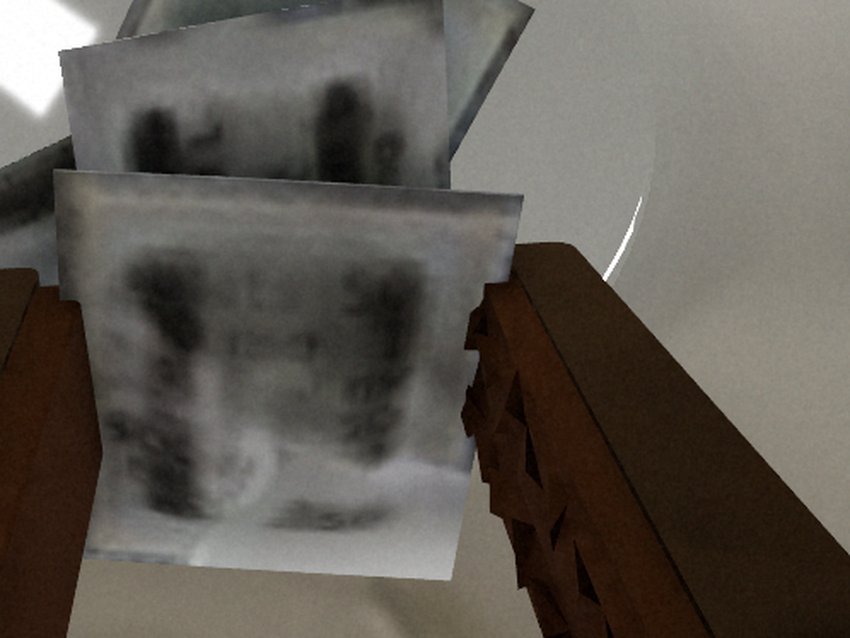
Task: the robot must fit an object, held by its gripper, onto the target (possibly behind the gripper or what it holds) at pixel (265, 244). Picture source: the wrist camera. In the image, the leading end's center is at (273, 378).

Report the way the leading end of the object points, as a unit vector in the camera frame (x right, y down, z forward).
[0.01, -0.44, 0.90]
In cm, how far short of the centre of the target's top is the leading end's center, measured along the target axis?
0.67 cm
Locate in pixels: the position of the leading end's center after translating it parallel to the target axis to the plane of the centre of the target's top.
(272, 328)
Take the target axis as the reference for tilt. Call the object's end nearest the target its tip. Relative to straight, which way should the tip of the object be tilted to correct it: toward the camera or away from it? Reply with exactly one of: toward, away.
away
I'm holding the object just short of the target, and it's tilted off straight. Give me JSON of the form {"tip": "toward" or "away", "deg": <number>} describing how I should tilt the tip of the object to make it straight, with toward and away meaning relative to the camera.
{"tip": "away", "deg": 8}
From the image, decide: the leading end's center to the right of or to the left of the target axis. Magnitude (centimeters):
0.04 cm right
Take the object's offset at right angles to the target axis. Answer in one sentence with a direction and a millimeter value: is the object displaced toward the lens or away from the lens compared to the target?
It is displaced 6.5 mm away from the lens.
